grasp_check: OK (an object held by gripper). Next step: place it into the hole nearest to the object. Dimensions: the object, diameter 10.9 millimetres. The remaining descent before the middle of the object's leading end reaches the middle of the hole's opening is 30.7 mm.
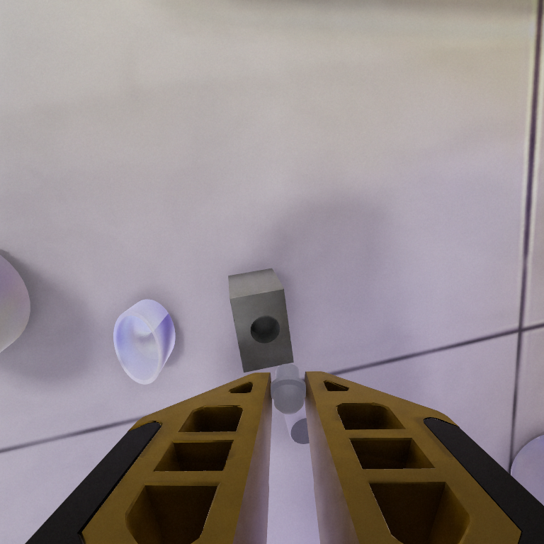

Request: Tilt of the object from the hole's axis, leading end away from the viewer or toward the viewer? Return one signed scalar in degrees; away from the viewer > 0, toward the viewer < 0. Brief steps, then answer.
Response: Leading end at (287, 372)
10 mm back along its center line: (288, 400)
If it were straight, that would be at (294, 392)
The difference has a component of 7.4 px away from the viewer
At about 3.04 px/mm, that's 7.4 / 3.04 = 2.4 mm
Its rear end leans asin(2.4 / 10) = 14° that way, so its leading end points toward the viewer
So: -14
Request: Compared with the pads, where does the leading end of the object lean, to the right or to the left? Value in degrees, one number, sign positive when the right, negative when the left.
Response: 0
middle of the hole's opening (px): (265, 329)
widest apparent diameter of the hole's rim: 30 px
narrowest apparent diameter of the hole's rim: 27 px
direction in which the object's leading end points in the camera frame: [0.01, -0.53, 0.85]
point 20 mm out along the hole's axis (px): (272, 355)
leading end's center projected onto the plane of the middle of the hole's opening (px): (272, 329)
